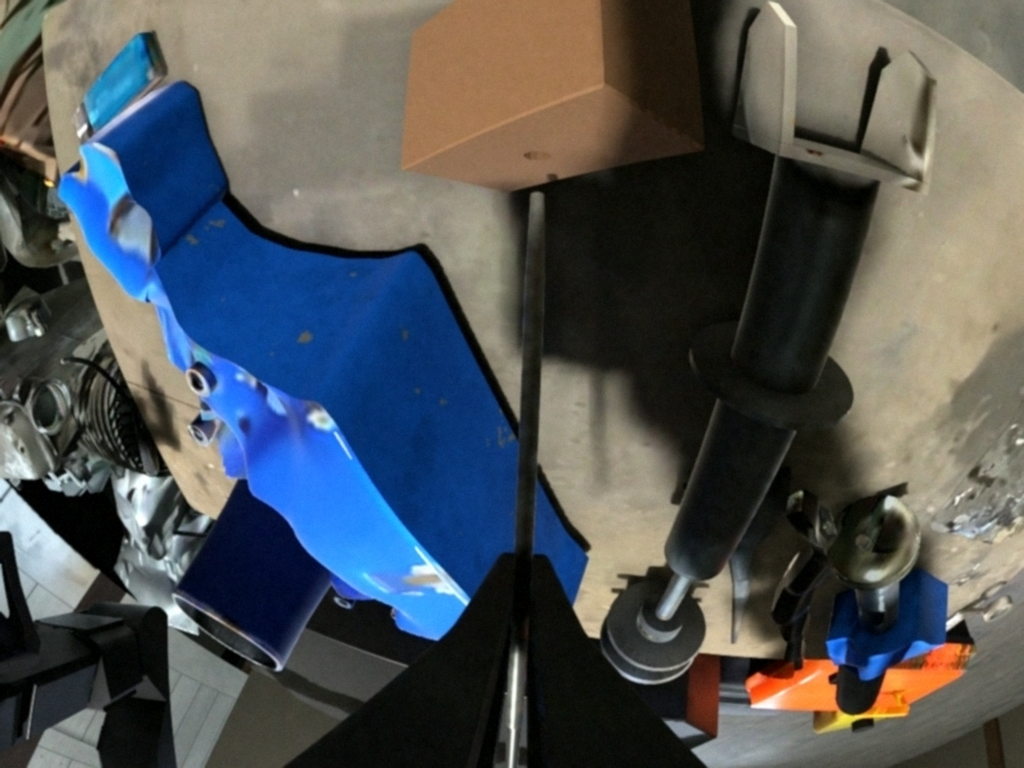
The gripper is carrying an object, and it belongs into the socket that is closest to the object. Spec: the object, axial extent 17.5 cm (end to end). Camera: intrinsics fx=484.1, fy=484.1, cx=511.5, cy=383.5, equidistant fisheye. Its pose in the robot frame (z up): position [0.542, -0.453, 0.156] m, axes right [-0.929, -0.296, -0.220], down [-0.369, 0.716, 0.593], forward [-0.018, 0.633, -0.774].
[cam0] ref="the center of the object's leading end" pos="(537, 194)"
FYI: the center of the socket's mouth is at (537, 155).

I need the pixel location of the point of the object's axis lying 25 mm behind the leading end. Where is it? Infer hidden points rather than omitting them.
(533, 305)
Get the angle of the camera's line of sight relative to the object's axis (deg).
69.5°
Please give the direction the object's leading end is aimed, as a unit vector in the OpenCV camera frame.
[0.04, -1.00, -0.03]
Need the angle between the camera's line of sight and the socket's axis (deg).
70.4°
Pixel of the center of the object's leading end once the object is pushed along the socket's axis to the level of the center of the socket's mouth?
(538, 159)
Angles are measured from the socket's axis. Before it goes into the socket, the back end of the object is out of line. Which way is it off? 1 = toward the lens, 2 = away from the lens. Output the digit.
1
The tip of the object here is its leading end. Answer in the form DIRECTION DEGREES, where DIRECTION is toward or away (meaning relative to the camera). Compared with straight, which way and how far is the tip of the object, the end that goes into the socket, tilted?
away 5.6
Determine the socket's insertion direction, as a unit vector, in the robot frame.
[0.35, -0.80, -0.49]
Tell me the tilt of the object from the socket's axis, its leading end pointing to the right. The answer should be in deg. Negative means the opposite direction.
0.7
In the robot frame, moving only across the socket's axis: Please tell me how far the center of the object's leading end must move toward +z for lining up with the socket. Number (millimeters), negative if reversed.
2.2
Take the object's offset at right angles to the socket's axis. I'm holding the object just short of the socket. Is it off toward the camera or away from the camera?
It's off away from the camera.
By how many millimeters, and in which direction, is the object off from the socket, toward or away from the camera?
2.5 mm away from the camera
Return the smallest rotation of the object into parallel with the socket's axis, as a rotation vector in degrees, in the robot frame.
[-5, -2, 0]
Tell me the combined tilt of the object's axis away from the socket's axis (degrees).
5.6°
